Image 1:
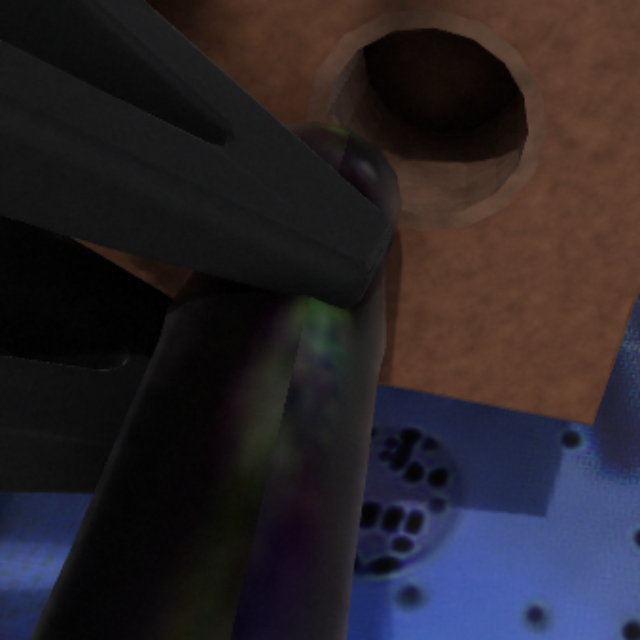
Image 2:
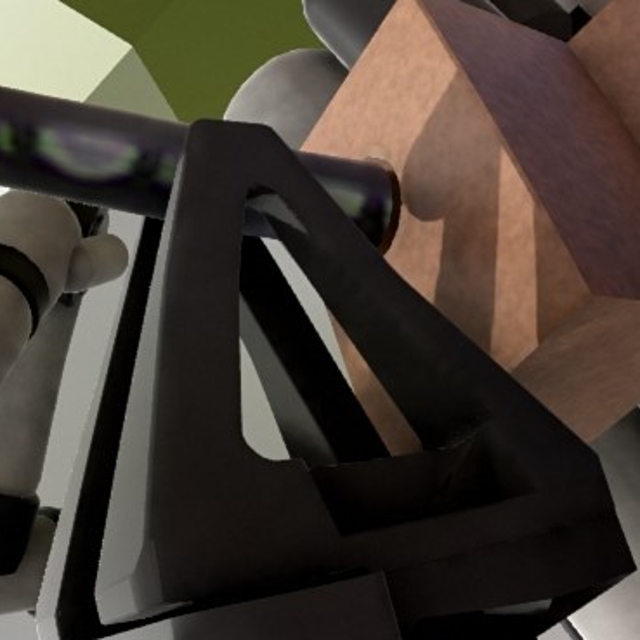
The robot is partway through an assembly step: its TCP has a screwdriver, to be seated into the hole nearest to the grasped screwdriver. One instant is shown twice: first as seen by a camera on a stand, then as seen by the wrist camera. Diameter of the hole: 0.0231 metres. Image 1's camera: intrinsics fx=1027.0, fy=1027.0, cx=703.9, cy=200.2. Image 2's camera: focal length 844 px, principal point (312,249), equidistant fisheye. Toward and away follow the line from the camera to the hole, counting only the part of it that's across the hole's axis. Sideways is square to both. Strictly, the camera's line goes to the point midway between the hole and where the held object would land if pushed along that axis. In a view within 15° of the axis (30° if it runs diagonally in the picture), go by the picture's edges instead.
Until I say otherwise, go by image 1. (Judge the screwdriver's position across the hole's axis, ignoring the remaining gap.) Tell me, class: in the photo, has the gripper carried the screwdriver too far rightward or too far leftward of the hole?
It has carried it too far leftward.

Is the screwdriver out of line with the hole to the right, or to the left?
left

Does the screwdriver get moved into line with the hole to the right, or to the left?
right

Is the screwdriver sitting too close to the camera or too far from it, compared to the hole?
Too far

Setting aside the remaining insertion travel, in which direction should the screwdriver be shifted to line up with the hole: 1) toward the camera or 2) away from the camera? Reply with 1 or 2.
1

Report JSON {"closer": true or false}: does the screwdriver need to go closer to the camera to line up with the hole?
{"closer": true}

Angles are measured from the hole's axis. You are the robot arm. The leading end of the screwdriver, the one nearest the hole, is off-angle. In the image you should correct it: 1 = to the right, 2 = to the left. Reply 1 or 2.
1

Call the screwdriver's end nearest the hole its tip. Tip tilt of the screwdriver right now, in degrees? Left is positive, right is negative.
+4°
